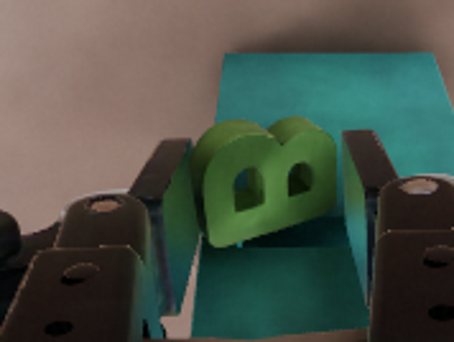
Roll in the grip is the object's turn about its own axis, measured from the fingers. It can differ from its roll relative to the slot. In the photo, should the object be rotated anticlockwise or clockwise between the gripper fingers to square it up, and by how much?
It should be rotated 27° clockwise between the fingers.
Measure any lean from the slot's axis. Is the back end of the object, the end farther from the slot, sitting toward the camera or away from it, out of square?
Away from it
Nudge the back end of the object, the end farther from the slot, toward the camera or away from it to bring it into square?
Toward the camera
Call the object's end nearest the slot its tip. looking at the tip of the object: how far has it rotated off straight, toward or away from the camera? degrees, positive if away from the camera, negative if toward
-15°
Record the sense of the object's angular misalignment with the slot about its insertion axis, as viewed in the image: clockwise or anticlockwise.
anticlockwise
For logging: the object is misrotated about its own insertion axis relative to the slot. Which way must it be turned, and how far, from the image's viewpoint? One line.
clockwise 28 degrees
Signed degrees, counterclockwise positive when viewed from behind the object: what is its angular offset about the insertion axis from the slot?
+28
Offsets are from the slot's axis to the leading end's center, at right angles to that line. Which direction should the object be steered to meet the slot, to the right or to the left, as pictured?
It should be steered to the right.
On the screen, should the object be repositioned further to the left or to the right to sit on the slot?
It should be repositioned further to the right.
